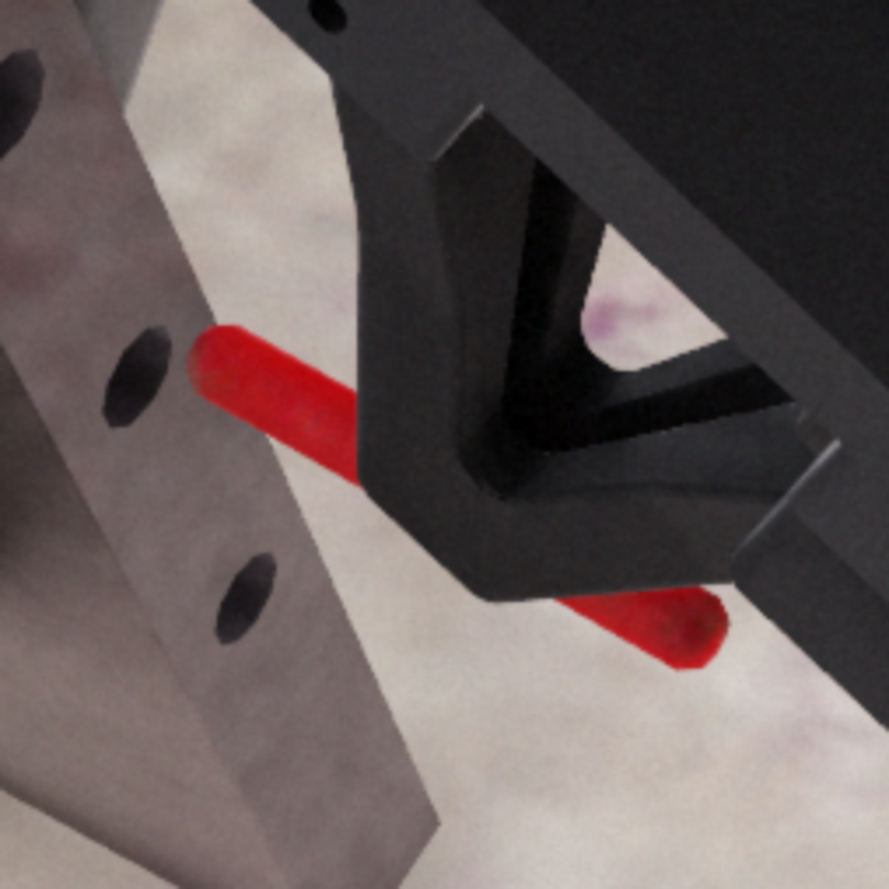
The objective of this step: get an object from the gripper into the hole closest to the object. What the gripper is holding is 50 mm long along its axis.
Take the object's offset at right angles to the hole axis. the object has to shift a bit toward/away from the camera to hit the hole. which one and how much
away, 9 mm
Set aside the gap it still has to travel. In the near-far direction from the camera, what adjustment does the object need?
Move it farther from the camera.
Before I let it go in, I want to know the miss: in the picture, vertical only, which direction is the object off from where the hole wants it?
Up
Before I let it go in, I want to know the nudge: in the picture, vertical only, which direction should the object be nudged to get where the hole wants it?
Down
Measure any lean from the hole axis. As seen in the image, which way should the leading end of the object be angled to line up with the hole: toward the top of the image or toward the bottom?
bottom
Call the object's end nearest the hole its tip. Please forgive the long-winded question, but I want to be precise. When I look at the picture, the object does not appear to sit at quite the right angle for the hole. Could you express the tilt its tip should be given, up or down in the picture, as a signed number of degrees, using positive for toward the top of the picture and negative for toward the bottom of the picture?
-2°
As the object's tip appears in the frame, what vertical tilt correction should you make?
Tip tilted down
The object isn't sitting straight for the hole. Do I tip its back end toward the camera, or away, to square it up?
Away
